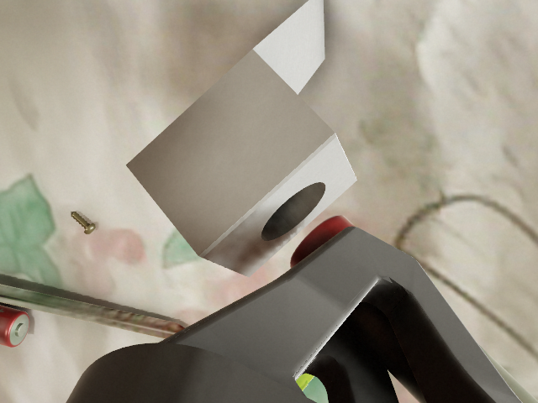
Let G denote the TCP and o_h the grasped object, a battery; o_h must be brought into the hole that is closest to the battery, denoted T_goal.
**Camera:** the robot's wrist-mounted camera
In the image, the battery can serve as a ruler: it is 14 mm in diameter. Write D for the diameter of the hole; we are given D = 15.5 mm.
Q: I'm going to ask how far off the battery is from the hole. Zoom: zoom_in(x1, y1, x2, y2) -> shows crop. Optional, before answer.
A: zoom_in(200, 150, 350, 300)
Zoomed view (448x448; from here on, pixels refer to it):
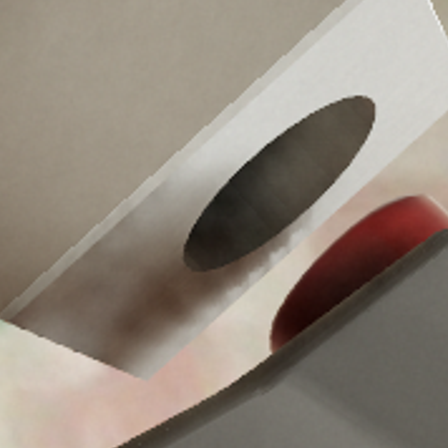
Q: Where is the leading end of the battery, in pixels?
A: (333, 257)
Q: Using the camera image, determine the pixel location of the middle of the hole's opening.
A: (281, 185)
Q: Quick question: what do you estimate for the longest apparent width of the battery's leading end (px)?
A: 212
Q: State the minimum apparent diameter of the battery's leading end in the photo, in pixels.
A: 60
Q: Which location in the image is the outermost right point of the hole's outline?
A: (374, 101)
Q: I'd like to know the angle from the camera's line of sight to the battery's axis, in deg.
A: 73.6
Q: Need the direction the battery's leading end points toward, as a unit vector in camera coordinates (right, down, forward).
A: [-0.66, -0.66, 0.36]
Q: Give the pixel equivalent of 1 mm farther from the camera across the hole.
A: 4.9
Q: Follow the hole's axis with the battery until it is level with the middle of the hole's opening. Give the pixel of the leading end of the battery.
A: (284, 203)
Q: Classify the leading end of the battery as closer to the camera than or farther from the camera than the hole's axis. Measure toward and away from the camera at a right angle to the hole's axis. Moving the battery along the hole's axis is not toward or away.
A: farther
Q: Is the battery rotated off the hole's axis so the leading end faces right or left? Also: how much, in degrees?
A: 3.2° left
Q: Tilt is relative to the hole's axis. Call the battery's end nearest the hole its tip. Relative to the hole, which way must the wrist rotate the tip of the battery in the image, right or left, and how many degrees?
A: Right, 3.2 degrees
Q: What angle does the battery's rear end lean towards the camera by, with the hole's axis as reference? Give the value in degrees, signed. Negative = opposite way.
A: 1.3
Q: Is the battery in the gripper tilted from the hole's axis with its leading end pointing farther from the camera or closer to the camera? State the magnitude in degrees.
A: 1.3° farther
